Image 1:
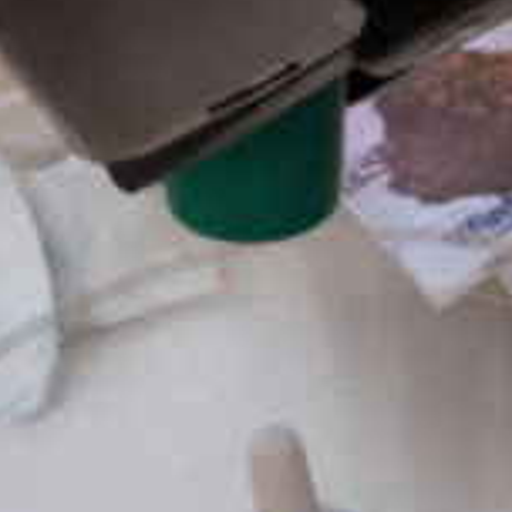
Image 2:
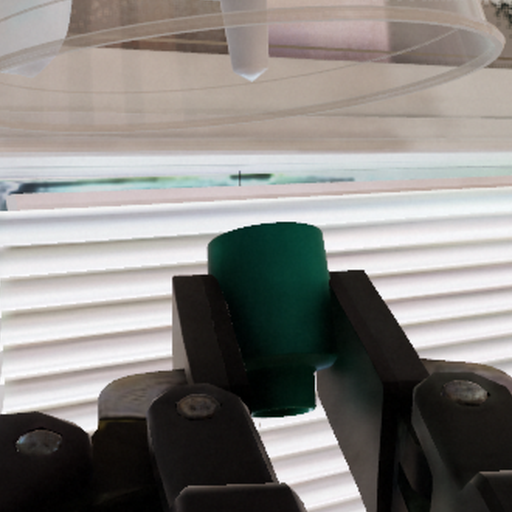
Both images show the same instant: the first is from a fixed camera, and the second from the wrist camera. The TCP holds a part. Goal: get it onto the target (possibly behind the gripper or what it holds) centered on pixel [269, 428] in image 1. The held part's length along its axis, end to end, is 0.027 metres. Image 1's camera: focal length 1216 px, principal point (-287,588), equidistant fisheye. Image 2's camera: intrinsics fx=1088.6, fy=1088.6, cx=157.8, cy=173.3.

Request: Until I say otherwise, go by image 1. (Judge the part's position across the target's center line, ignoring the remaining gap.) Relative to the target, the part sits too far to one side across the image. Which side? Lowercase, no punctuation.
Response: right
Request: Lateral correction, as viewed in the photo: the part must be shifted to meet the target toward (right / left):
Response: Left
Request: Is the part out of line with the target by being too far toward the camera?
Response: Yes
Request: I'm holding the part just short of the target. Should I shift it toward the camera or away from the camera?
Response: I should shift it away from the camera.
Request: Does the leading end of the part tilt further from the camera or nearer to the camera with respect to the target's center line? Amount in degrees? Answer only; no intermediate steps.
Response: further, 11 degrees
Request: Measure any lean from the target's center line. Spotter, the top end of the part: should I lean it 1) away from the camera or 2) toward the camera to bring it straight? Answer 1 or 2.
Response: 1
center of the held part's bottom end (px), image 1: (255,195)
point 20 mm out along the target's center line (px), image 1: (226,254)
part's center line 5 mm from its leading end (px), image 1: (252,147)
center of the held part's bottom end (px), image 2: (263,237)
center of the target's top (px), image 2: (251,78)
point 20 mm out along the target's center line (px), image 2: (263,199)
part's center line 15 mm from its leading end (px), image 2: (272,331)
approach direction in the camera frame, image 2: [-0.09, -0.99, 0.10]
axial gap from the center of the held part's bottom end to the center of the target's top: 26.4 mm
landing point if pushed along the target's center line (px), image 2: (247,72)
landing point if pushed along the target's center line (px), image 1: (312,437)
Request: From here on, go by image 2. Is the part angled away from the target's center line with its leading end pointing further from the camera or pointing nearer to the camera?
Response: further
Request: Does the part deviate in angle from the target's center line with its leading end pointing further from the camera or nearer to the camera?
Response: further
